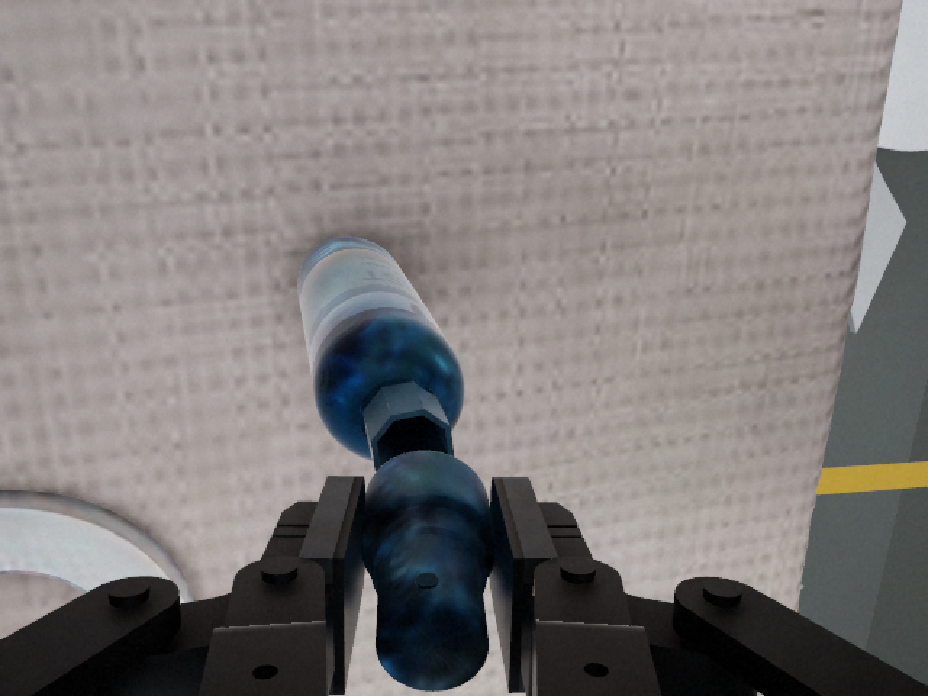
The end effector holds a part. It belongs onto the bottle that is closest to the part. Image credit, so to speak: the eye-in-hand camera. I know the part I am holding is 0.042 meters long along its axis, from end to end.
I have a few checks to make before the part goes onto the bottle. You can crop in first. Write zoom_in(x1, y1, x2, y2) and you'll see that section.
zoom_in(200, 280, 610, 690)
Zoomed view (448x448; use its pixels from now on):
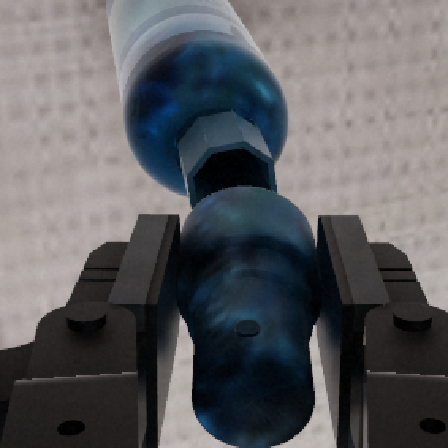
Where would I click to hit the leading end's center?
(247, 243)
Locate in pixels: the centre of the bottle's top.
(232, 185)
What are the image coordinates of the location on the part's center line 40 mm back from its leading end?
(246, 392)
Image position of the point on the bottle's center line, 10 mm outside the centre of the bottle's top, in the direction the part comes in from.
(241, 208)
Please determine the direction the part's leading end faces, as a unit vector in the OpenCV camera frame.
[-0.03, -0.35, 0.94]
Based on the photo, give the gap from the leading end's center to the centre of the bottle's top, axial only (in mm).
19.1 mm
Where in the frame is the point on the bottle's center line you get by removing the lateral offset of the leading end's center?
(250, 231)
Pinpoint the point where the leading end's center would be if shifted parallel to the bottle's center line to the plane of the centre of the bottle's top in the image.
(230, 196)
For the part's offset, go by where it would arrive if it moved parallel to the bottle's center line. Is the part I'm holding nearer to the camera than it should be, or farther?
It's farther than it should be.
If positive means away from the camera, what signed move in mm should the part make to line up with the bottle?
-2.1 mm
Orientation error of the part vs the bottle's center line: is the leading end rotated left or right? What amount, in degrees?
Right, 11 degrees
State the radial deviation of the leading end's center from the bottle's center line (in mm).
2.4 mm
